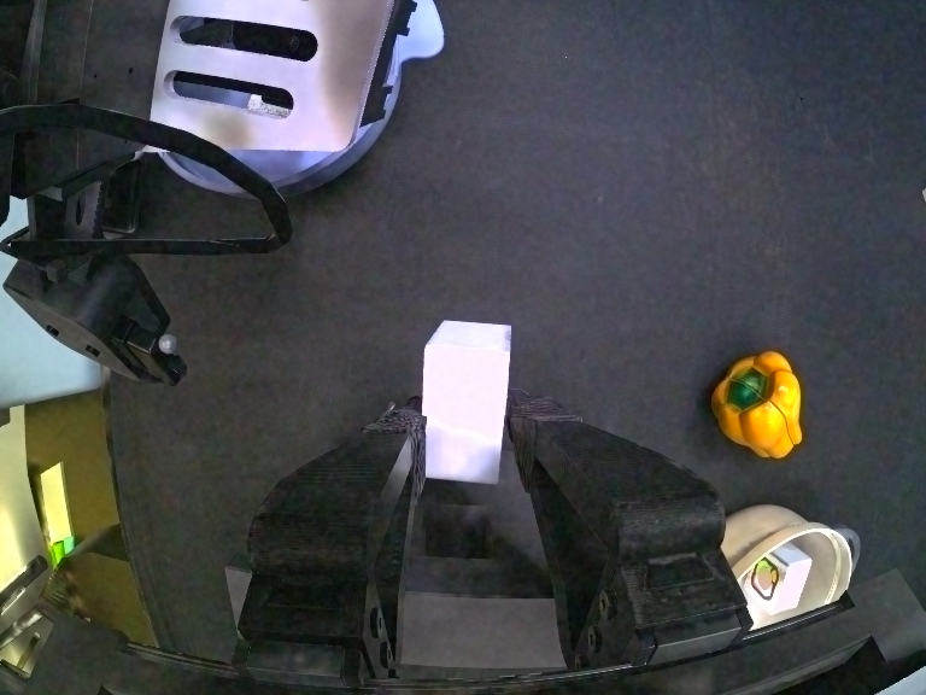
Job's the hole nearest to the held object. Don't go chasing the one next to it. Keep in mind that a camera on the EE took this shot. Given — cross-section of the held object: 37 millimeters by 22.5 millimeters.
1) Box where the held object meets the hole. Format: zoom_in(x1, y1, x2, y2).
zoom_in(270, 250, 630, 610)
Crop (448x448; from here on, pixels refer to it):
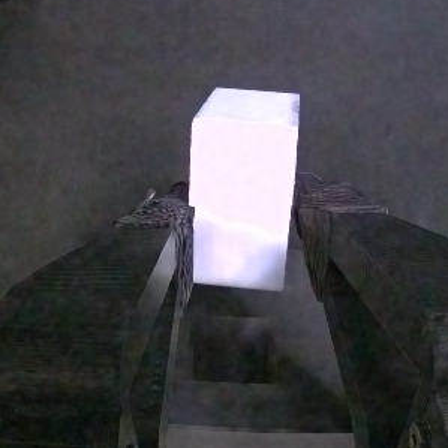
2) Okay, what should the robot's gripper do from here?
Swing the held object's back end 7.9° farther from the camera, pivoting on its leading end. Turn it 5.4° counterclockwise, as seen from its back end. Shift the held object 1.5 mm left and 2.0 mm farther from the camera. Then push it straight in.
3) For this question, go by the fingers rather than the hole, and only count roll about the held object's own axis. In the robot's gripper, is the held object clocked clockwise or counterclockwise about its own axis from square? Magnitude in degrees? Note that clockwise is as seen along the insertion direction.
clockwise, 8.2°
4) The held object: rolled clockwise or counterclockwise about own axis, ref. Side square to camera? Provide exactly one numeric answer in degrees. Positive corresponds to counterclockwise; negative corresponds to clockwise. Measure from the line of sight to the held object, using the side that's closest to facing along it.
-3.9
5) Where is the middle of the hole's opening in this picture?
(231, 346)
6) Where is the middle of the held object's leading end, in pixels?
(242, 254)
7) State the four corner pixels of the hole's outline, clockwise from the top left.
(193, 314), (271, 318), (279, 384), (181, 379)
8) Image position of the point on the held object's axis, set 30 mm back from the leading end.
(249, 141)
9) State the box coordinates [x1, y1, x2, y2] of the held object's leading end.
[186, 221, 287, 295]
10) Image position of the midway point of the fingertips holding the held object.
(245, 192)
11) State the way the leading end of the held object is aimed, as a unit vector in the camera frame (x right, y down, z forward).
[-0.06, 0.97, 0.25]
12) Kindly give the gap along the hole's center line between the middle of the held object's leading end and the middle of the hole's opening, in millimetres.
27.7 mm
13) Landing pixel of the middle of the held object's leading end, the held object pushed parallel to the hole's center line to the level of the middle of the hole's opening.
(237, 349)
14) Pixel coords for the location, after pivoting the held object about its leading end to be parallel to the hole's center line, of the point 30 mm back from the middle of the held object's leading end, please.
(248, 137)
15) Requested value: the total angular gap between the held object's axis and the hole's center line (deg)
8.0°
